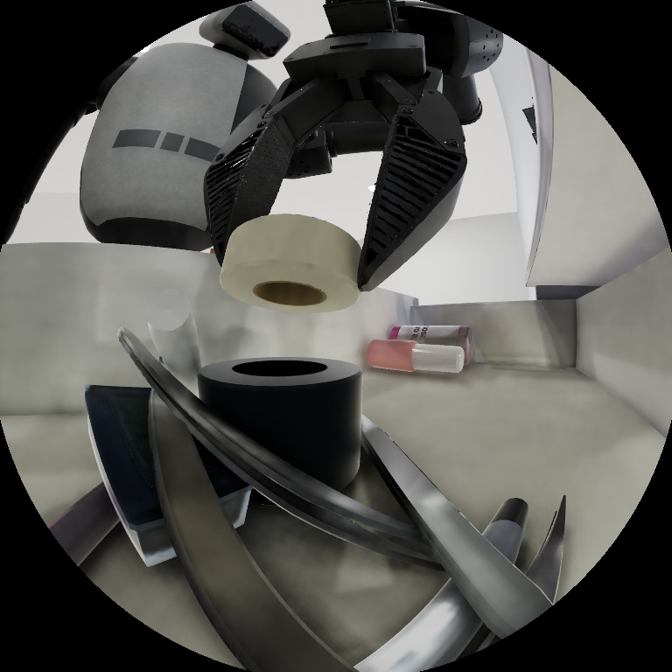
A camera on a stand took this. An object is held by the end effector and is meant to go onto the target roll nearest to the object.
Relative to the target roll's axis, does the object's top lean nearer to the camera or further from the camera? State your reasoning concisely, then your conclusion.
If it were straight, the object would be seen about 98° from end-on
It's seen about 108° from end-on
Its top leans 108 - 98 = 10° further from the camera, so its leading end points nearer to the camera
Answer: Further

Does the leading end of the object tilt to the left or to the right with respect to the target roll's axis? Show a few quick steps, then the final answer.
Leading end at [289, 295]
10 mm back along its center line: [292, 268]
If it were straight, that would be at [290, 266]
The difference has a component of 2.9 px to the right
At about 2.91 px/mm, that's 2.9 / 2.91 = 1.0 mm
Its top leans asin(1.0 / 10) = 6° that way, so its leading end points to the left
Answer: Left
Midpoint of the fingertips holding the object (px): [284, 286]
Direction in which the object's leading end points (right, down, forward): [-0.06, 0.98, -0.17]
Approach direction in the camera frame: [0.00, 1.00, 0.04]
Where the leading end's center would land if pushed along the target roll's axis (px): [289, 365]
